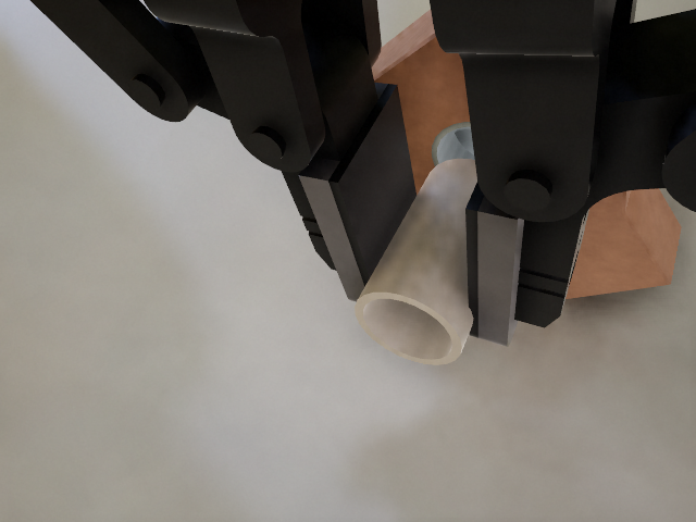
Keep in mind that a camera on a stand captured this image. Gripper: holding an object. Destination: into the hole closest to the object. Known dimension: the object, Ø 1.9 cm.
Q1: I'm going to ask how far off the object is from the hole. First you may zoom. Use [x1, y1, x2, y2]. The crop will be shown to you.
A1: [260, 10, 640, 390]
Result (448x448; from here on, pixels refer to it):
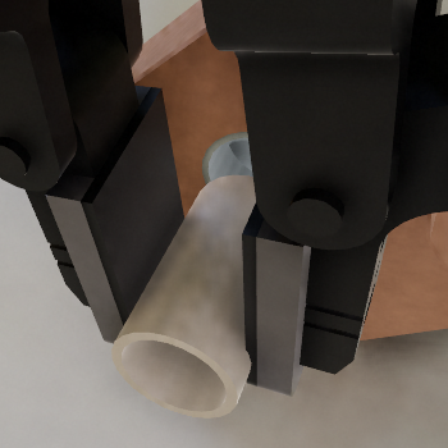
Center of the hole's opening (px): [259, 180]
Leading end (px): [248, 220]
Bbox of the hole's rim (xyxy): [208, 137, 315, 219]
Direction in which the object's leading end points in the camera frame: [0.44, -0.72, 0.54]
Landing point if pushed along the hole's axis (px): [274, 161]

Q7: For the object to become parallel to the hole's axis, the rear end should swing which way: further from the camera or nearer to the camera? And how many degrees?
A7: Further, 5 degrees

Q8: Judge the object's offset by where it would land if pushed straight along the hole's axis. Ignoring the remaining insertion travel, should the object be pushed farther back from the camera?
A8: Yes.

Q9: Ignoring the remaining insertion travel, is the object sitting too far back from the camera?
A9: No.
